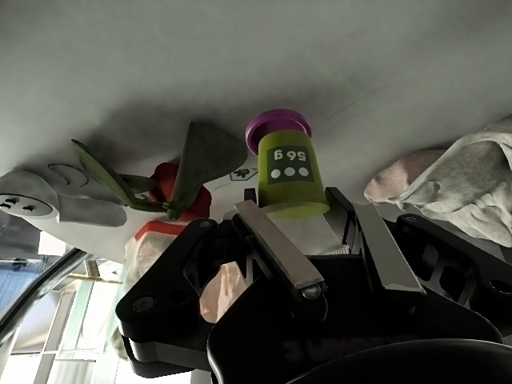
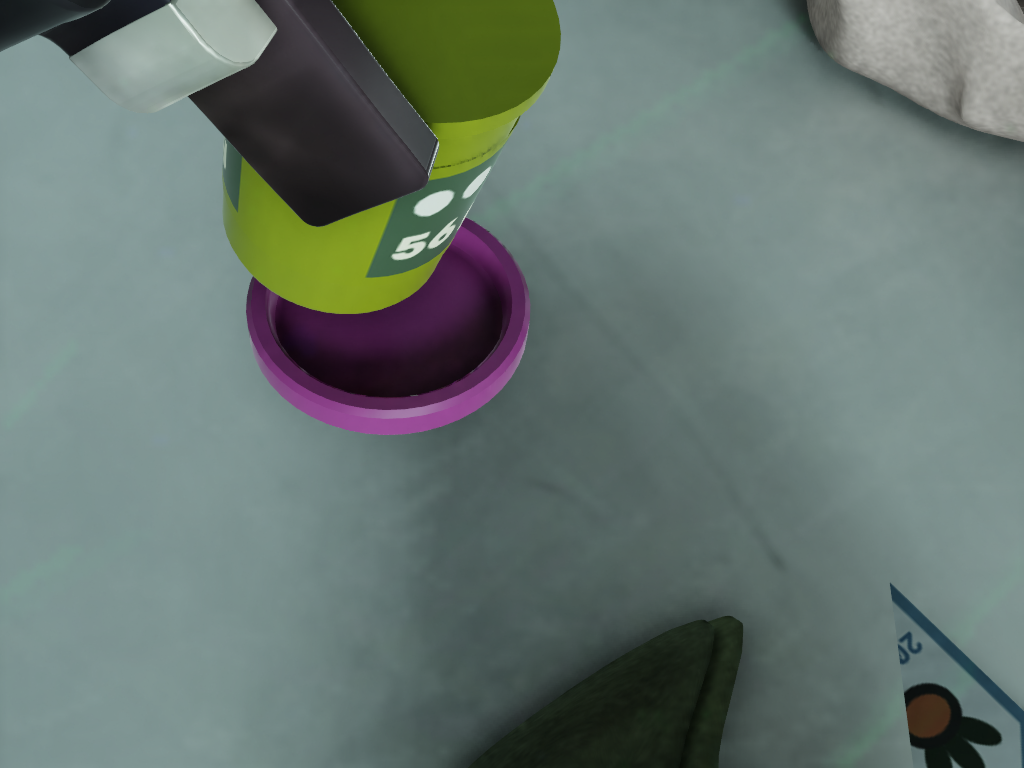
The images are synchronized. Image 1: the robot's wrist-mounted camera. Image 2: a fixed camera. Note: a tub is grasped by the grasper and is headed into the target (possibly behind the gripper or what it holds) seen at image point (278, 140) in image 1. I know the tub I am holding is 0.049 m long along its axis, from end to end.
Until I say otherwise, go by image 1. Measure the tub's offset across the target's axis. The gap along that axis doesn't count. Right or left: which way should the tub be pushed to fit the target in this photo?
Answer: It should be pushed to the left.
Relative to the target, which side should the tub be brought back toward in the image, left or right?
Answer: Left
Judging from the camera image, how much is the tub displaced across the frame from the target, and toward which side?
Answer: 4.2 mm toward the right
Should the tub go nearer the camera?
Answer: No
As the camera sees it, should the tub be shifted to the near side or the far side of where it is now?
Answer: the far side
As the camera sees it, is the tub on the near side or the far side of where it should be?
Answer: the near side
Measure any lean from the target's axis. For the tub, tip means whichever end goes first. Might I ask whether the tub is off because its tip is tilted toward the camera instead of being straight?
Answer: Yes
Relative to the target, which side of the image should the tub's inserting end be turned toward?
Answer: Left
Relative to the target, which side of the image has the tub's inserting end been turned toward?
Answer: Right
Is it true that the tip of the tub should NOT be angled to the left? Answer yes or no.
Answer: no
